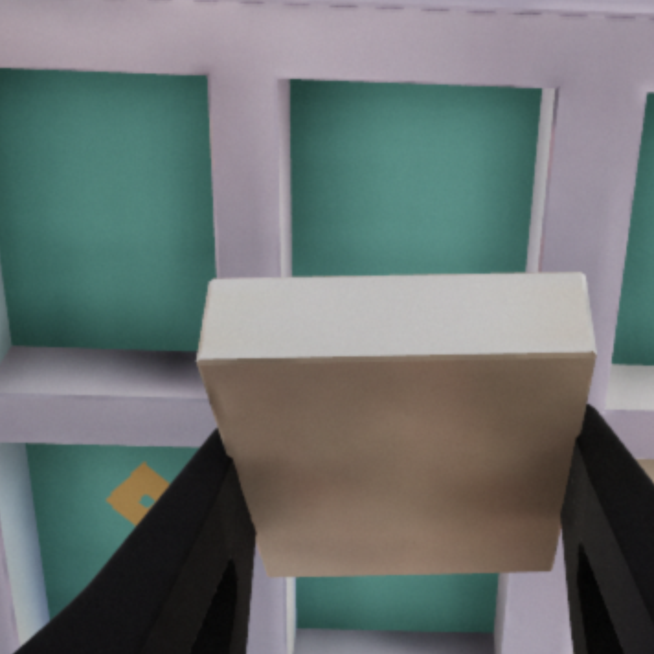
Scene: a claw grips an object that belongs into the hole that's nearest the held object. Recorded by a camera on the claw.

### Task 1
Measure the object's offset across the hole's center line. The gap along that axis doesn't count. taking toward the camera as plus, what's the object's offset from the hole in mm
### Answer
+1.2 mm
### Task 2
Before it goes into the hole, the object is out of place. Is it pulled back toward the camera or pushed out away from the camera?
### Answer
Pulled back
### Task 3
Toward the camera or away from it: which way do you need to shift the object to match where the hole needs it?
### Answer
Away
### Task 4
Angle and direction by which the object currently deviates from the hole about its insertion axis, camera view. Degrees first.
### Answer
3° counterclockwise
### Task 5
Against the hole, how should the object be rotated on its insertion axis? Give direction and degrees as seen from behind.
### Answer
Clockwise 3°
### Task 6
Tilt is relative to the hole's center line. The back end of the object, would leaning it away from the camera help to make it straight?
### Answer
No
